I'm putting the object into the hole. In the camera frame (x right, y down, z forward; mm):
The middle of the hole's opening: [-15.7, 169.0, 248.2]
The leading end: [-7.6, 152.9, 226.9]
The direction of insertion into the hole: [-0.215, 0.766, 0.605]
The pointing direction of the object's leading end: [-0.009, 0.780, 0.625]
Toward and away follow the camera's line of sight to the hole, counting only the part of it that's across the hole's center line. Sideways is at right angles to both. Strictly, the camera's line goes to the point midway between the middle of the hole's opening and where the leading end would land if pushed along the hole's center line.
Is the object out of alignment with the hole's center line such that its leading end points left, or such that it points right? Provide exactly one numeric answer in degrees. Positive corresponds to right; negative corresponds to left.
10

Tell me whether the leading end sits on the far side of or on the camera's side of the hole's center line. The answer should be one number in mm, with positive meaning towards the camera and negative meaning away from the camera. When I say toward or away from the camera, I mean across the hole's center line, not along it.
5

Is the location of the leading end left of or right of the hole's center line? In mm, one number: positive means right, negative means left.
5

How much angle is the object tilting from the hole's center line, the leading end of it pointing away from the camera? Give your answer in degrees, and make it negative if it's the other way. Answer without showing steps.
6
